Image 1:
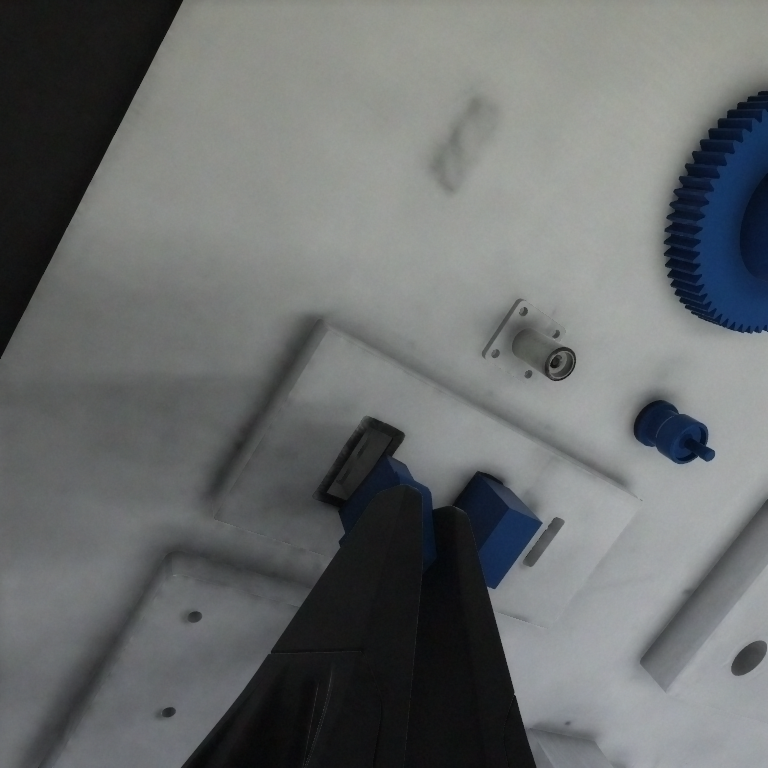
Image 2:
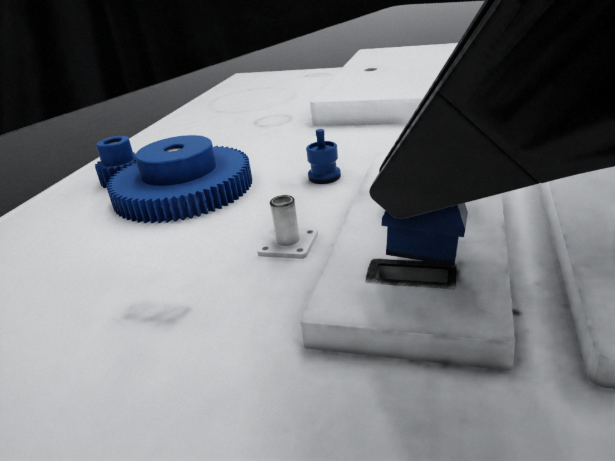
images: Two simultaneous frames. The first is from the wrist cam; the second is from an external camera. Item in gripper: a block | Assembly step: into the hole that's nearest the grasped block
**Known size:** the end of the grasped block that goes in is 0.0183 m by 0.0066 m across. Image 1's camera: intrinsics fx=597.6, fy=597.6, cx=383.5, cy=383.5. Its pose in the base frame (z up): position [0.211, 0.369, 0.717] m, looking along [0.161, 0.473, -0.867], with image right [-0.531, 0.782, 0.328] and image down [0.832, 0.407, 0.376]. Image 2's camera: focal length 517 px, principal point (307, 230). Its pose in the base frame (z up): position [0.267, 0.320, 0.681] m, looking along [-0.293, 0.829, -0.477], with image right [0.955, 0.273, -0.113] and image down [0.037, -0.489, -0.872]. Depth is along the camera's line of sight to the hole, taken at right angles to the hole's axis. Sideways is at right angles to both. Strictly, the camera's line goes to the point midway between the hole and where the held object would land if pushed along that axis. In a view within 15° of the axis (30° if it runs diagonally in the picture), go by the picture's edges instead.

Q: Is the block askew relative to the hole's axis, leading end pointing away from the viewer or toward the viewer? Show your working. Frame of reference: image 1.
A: Leading end at (371, 488)
10 mm back along its center line: (383, 515)
If it were straight, that would be at (385, 512)
The difference has a component of 1.5 px away from the viewer
At about 3.55 px/mm, that's 1.5 / 3.55 = 0.4 mm
Its tail end leans asin(0.4 / 10) = 2° that way, so its leading end points toward the viewer
=> toward

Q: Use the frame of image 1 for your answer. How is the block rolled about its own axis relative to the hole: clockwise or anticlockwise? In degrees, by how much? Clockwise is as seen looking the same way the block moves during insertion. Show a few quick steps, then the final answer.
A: Across its leading end, its midline runs from (348, 516) to (395, 458)
Matched to the hole, that would run from (350, 517) to (393, 458)
So it's rolled about 3° clockwise
=> 3° clockwise

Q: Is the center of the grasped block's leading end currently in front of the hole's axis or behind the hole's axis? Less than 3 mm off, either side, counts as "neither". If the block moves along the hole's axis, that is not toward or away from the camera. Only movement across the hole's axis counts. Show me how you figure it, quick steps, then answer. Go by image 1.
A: Image 1: leading end at (371, 488), hole at (360, 466)
Image 2: leading end at (421, 253), hole at (411, 272)
Let g be the gap along the axis, d the offset away from image 1's camera, and s the offset to the right in image 1
s ≈ -0.2 mm
In image 1 it looks 5.8 mm out along the axis: 0.57 g + 0.82 d = 5.8
In image 2 it looks 5.2 mm out along the axis: 0.83 g + 0.44 d + 0.34 s = 5.2
Solving: g = 4.1 mm, d = 4.2 mm
=> behind

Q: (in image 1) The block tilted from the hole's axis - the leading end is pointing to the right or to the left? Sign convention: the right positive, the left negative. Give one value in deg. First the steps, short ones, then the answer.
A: Leading end at (371, 488)
10 mm back along its center line: (383, 515)
If it were straight, that would be at (385, 512)
The difference has a component of 3.7 px to the left
At about 4.59 px/mm, that's 3.7 / 4.59 = 0.8 mm
Its tail end leans asin(0.8 / 10) = 5° that way, so its leading end points to the right
=> 5

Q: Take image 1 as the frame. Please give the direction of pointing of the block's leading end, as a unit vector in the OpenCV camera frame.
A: [-0.27, -0.45, 0.85]

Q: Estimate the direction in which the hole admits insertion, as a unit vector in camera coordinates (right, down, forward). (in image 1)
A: [-0.33, -0.38, 0.87]

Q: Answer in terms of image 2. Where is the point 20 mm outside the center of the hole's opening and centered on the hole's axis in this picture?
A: (410, 207)

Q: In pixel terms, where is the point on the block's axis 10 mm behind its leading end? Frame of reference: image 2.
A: (424, 222)

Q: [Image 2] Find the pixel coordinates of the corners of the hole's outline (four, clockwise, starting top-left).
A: (378, 263), (448, 267), (447, 283), (373, 278)

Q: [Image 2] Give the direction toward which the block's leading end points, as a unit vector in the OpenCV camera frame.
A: [0.03, 0.86, 0.51]

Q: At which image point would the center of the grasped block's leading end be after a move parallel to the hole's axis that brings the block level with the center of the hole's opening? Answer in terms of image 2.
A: (421, 266)

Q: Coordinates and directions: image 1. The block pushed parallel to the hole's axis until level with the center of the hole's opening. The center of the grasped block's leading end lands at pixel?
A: (366, 479)

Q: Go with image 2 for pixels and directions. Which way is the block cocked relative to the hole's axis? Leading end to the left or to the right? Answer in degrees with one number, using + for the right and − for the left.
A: -5

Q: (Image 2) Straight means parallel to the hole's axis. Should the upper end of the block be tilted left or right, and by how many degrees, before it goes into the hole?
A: Left, 5 degrees
